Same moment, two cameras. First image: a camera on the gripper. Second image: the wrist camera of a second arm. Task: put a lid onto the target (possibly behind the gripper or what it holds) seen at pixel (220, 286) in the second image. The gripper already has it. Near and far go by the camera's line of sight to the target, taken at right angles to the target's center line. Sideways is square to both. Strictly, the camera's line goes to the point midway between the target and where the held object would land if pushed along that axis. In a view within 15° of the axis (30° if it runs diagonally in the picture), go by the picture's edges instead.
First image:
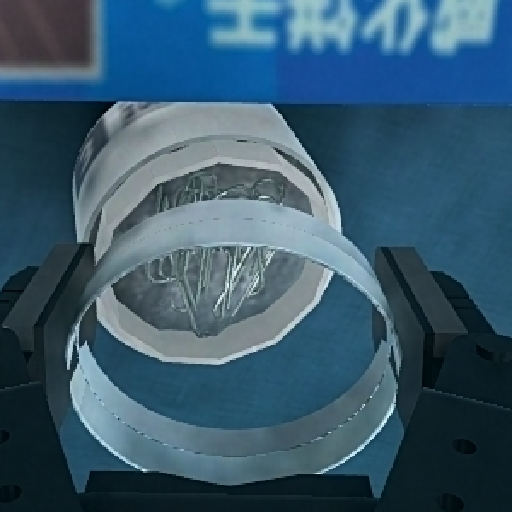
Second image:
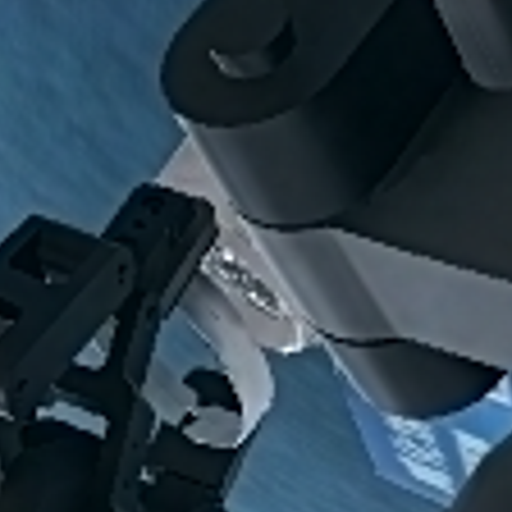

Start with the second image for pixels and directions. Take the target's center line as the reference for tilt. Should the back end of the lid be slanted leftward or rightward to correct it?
It should be slanted rightward.
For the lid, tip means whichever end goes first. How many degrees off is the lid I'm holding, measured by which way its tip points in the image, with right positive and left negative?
11°
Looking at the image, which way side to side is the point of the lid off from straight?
Right
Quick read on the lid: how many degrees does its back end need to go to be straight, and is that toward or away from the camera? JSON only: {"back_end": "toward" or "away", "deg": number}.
{"back_end": "away", "deg": 9}
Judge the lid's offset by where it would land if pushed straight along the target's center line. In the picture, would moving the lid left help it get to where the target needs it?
No
